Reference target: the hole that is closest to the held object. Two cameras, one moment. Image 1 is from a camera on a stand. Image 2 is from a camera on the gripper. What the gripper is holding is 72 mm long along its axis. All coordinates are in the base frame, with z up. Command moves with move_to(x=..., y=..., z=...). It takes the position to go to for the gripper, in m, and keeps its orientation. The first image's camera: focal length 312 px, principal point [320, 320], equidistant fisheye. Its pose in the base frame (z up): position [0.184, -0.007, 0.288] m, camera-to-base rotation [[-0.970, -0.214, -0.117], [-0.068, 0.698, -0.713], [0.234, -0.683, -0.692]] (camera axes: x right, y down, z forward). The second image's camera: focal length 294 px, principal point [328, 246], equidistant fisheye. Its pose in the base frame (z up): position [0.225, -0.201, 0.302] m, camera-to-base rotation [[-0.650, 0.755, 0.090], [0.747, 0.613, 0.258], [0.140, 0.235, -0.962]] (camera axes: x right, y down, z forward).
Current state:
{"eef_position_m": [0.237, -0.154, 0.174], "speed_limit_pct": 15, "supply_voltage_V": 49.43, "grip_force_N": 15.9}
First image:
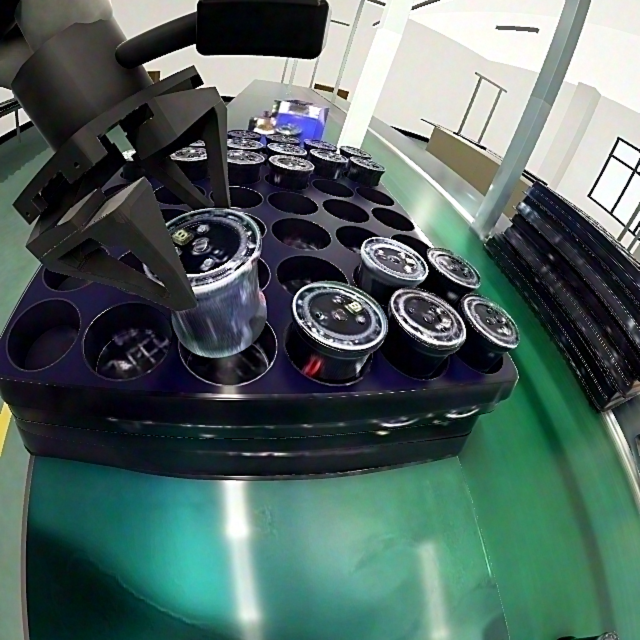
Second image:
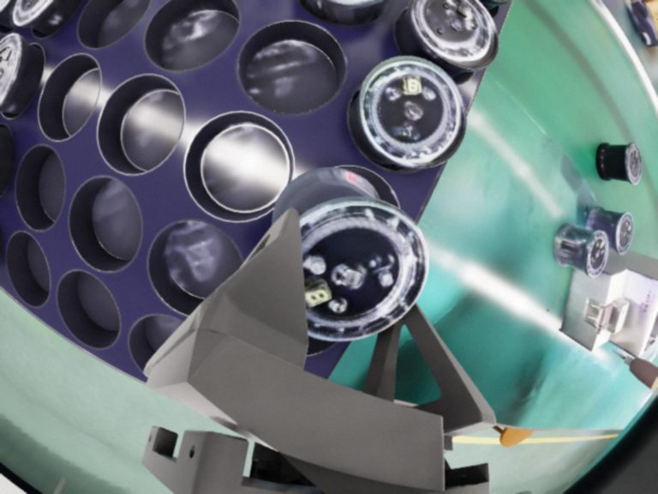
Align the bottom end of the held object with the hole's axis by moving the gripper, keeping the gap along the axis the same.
move_to(x=0.227, y=-0.140, z=0.174)

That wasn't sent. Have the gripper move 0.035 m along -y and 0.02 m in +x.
move_to(x=0.257, y=-0.189, z=0.174)
